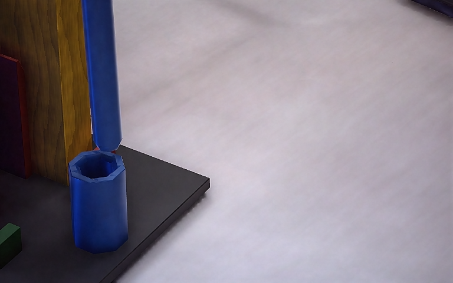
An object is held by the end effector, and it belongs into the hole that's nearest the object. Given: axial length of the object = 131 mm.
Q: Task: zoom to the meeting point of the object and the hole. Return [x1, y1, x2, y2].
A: [30, 50, 200, 220]
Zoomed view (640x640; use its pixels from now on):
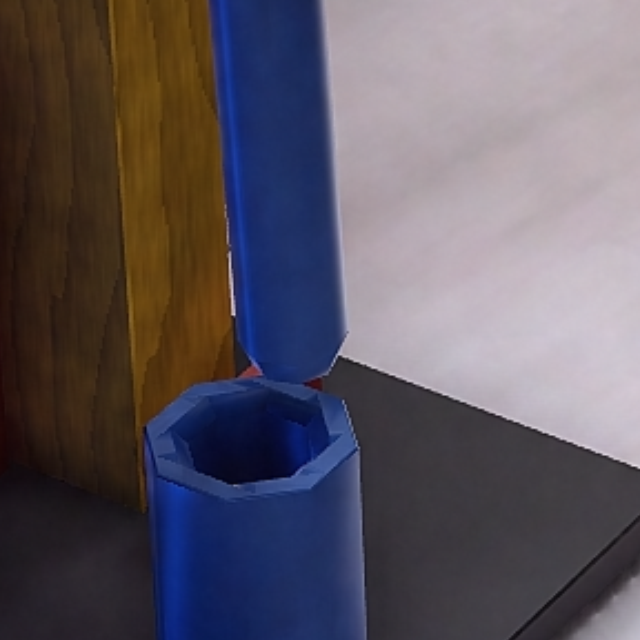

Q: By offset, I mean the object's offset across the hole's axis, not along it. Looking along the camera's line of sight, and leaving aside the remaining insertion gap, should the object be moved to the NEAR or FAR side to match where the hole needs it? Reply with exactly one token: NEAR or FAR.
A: FAR

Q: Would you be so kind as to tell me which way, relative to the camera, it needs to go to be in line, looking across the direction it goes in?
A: Away from the camera

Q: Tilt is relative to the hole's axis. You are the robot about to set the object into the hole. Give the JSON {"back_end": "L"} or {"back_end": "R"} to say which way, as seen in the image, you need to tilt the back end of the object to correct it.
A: {"back_end": "R"}

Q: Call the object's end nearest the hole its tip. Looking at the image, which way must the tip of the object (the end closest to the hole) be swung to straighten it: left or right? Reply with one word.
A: left

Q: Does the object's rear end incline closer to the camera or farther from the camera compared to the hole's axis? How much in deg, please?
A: Closer, 0.2°
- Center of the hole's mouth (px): (250,435)
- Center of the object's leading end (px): (295,362)
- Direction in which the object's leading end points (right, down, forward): [0.03, 0.81, 0.59]
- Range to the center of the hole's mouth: 60.8 cm
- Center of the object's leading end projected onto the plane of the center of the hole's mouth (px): (299,444)
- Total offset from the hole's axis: 4.6 mm
